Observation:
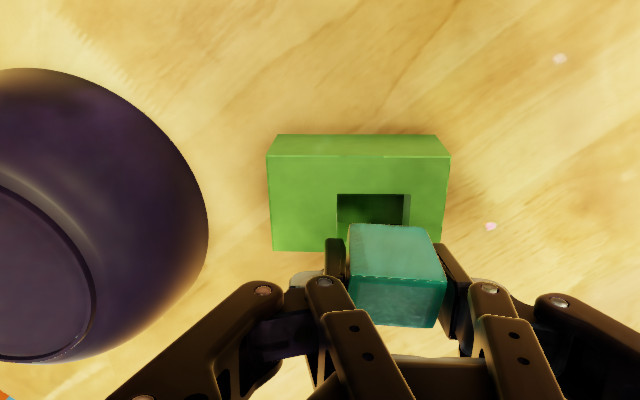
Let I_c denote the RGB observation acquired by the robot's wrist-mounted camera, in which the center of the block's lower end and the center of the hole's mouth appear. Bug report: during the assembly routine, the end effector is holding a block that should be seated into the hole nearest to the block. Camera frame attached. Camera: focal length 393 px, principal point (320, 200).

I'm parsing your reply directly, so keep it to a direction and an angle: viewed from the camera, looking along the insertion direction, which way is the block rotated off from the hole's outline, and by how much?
clockwise 5°

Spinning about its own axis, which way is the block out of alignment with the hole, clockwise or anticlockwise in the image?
It's out clockwise.

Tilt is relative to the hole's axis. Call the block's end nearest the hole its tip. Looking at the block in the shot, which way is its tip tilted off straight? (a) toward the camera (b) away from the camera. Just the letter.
a

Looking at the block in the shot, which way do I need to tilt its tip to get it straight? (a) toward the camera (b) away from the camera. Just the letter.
b

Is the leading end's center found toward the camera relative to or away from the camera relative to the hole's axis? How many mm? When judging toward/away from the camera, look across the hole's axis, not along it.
2.1 mm away

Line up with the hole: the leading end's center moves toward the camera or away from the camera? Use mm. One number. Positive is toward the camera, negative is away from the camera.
2.1

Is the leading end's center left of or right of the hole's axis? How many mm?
2.8 mm right

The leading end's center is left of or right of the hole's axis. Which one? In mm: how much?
2.8 mm right

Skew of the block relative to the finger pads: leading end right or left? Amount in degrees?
1° right
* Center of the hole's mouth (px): (372, 219)
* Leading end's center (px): (383, 247)
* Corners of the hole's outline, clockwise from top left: (336, 193), (411, 194), (407, 243), (336, 242)
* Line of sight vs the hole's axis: 28°
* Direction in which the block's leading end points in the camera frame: [0.03, -0.50, 0.87]
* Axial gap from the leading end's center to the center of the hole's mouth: 23.6 mm
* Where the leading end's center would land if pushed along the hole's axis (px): (379, 222)
